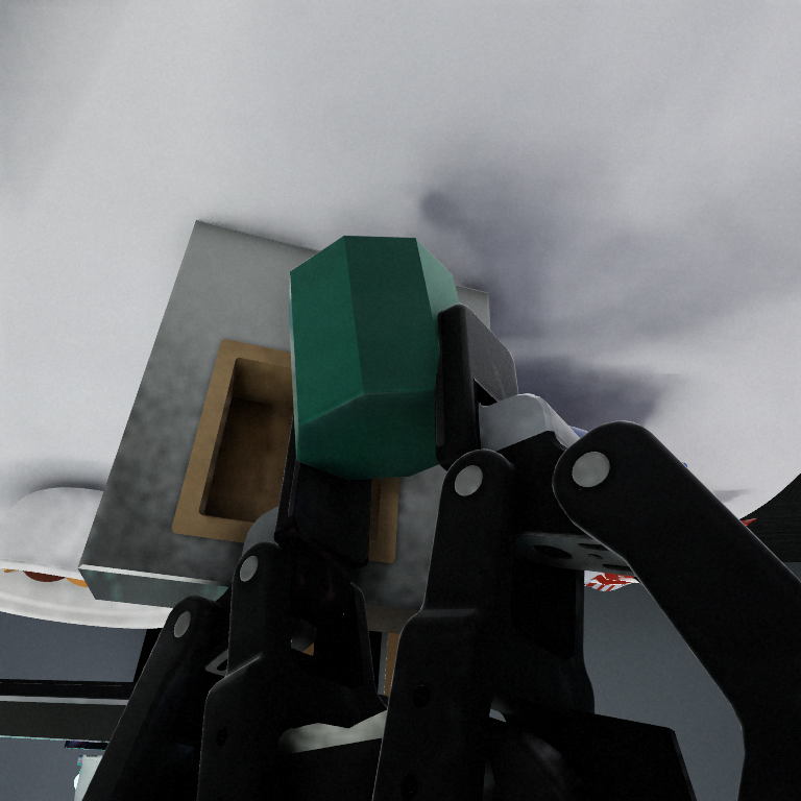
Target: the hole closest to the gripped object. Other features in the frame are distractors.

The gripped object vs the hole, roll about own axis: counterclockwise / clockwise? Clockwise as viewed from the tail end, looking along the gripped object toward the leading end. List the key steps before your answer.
Across its leading end, its midline runs from (330, 406) to (404, 404)
Matched to the hole, that would run from (330, 400) to (404, 410)
So it's rolled about 11° counterclockwise
=> counterclockwise
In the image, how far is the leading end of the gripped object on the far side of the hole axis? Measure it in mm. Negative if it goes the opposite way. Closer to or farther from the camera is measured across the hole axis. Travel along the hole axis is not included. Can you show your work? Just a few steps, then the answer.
Leading end at (368, 405), hole at (303, 444)
Gap along the axis ≈ 16.6 mm
Pushed straight in, it lands at (353, 436)
Its miss has a component of 25.8 px away from the camera
Scale that way ≈ 3.36 px/mm
Offset = 25.8 / 3.36 = 7.7 mm
=> 7.7
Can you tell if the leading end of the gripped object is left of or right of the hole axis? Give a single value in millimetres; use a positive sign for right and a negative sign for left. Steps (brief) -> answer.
Leading end at (368, 405), hole at (303, 444)
Gap along the axis ≈ 16.6 mm
Pushed straight in, it lands at (353, 436)
Its miss has a component of 43.2 px right
Scale that way ≈ 3.82 px/mm
Offset = 43.2 / 3.82 = 11.3 mm
=> 11.3
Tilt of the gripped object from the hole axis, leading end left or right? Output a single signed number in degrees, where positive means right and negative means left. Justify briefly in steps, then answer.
Leading end at (368, 405)
30 mm back along its center line: (386, 329)
If it were straight, that would be at (403, 332)
The difference has a component of 17.0 px left
At about 4.93 px/mm, that's 17.0 / 4.93 = 3.4 mm
Its tail end leans asin(3.4 / 30) = 7° that way, so its leading end points right
=> 7
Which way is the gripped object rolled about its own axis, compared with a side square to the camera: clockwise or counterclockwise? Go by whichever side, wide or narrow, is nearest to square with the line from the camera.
counterclockwise
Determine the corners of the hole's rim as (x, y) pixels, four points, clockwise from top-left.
(236, 356), (388, 387), (377, 540), (197, 514)
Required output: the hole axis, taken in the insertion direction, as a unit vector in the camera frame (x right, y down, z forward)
[-0.28, 0.50, 0.82]
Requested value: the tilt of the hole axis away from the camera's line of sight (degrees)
28°
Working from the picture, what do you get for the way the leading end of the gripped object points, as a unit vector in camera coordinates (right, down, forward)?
[-0.17, 0.53, 0.83]
